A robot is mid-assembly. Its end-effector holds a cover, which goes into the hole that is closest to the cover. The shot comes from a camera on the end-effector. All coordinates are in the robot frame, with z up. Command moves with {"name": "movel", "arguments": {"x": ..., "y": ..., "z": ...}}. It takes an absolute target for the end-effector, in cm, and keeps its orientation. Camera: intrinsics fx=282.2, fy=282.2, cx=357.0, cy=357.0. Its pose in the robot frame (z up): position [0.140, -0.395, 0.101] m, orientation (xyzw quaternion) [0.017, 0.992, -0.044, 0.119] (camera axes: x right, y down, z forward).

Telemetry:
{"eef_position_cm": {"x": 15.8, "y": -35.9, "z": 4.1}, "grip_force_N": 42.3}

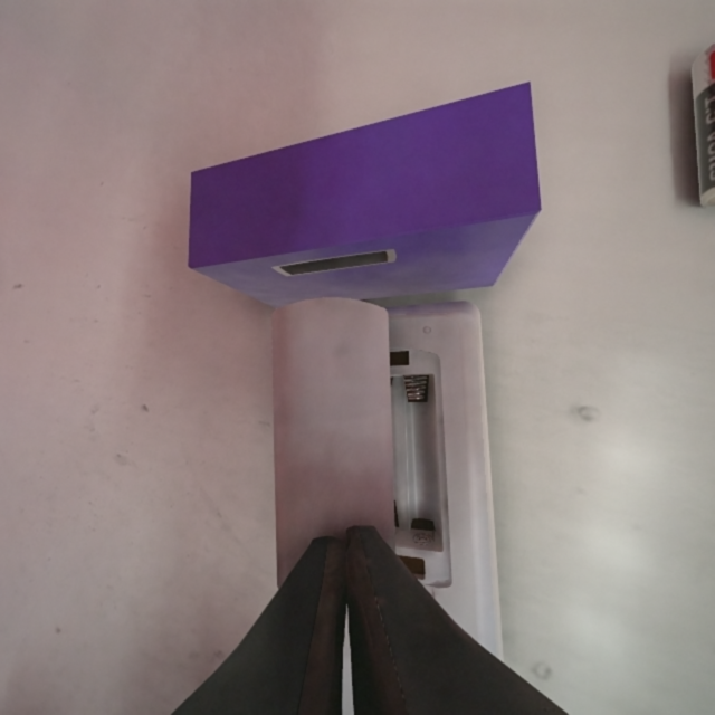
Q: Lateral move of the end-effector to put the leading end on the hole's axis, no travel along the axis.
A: {"name": "movel", "arguments": {"x": 16.0, "y": -35.9, "z": 3.2}}

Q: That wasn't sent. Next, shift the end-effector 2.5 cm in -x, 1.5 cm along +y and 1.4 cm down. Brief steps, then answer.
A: Now at {"x": 15.8, "y": -35.9, "z": 4.1}
Move by {"x": -2.5, "y": 1.5, "z": -1.4}
x: 15.8 - 2.5 = 13.3
y: -35.9 + 1.5 = -34.4
z: 4.1 - 1.4 = 2.7
Answer: {"name": "movel", "arguments": {"x": 13.3, "y": -34.4, "z": 2.7}}
